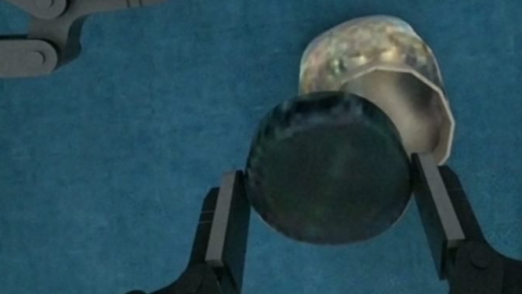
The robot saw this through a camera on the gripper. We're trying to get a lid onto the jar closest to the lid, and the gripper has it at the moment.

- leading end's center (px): (327, 160)
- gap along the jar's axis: 16.3 mm
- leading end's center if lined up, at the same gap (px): (392, 148)
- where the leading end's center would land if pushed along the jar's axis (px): (326, 144)

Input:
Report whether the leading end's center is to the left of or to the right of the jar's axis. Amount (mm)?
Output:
left, 26.7 mm

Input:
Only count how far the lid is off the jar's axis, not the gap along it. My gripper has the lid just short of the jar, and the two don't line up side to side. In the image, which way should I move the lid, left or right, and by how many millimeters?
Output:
Right, 26.7 mm

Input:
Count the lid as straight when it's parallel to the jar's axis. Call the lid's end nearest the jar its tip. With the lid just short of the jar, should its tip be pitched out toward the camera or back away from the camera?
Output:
Back away from the camera

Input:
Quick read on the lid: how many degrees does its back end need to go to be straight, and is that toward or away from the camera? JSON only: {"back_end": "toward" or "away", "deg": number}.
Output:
{"back_end": "toward", "deg": 15.6}
